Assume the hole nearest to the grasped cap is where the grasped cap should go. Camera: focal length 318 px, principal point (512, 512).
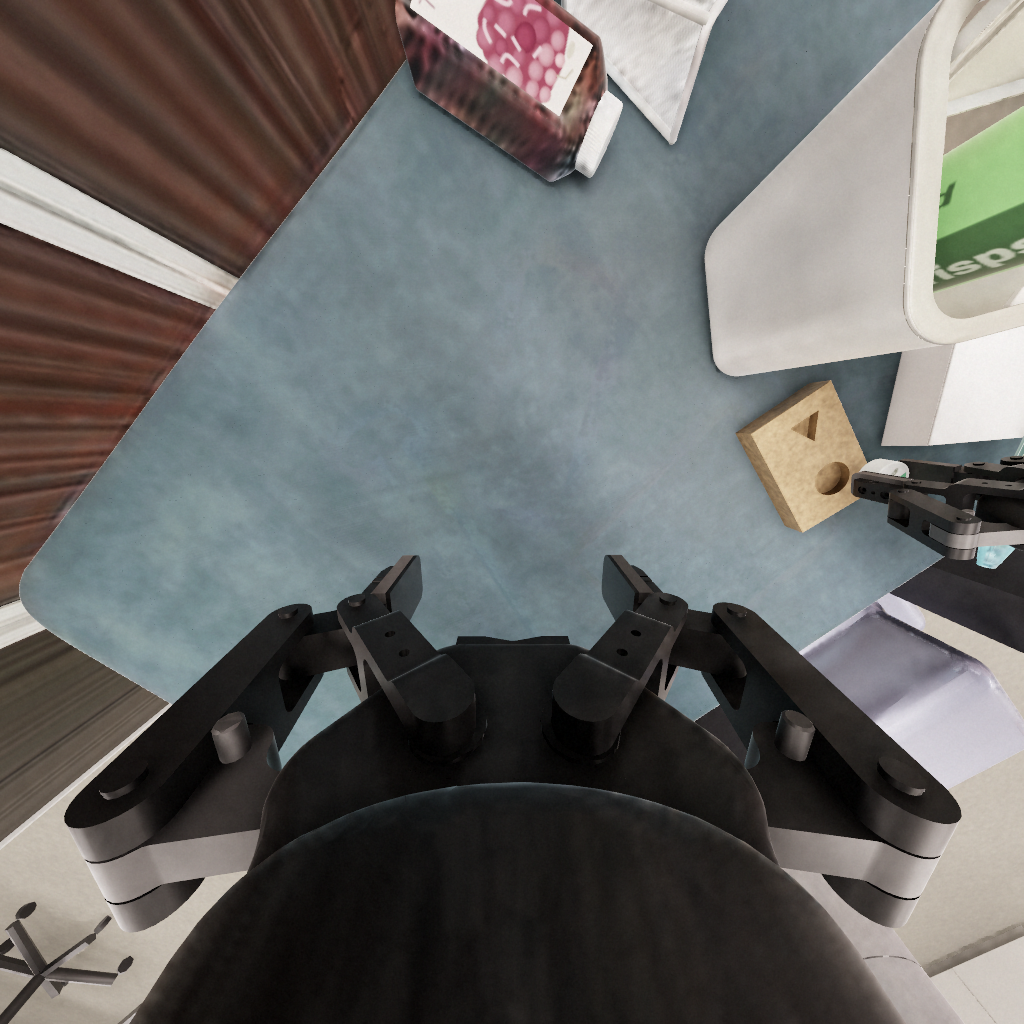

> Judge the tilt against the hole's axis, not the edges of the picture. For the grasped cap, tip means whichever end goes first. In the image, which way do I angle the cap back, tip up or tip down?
Tip down

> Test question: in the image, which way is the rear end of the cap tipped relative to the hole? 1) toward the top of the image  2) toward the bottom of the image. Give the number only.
2

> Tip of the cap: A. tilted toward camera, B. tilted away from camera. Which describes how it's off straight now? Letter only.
A

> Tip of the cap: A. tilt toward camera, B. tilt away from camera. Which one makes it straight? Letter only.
B

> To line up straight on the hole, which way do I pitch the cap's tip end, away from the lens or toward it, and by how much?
Away from the lens, 3.6°

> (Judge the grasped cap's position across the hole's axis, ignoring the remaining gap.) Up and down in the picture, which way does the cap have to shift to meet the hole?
Down

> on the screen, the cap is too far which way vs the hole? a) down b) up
b

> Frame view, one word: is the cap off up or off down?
up
